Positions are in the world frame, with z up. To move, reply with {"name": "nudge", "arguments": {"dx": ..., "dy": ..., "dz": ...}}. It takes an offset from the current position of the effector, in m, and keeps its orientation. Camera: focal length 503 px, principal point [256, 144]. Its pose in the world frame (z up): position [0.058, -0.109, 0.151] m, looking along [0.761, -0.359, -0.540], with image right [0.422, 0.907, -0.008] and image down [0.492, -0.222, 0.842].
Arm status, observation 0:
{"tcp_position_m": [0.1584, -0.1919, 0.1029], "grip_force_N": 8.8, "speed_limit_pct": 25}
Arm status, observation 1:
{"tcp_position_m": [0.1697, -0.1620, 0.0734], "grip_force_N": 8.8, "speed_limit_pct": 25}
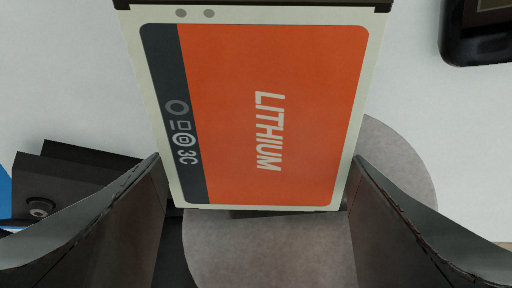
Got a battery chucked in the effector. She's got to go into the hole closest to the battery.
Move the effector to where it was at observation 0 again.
{"name": "nudge", "arguments": {"dx": -0.0113, "dy": -0.0299, "dz": 0.0295}}
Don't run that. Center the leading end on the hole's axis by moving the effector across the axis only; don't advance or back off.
{"name": "nudge", "arguments": {"dx": 0.0028, "dy": 0.0142, "dz": -0.0007}}
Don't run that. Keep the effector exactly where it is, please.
{"name": "nudge", "arguments": {"dx": 0.0000, "dy": 0.0000, "dz": 0.0000}}
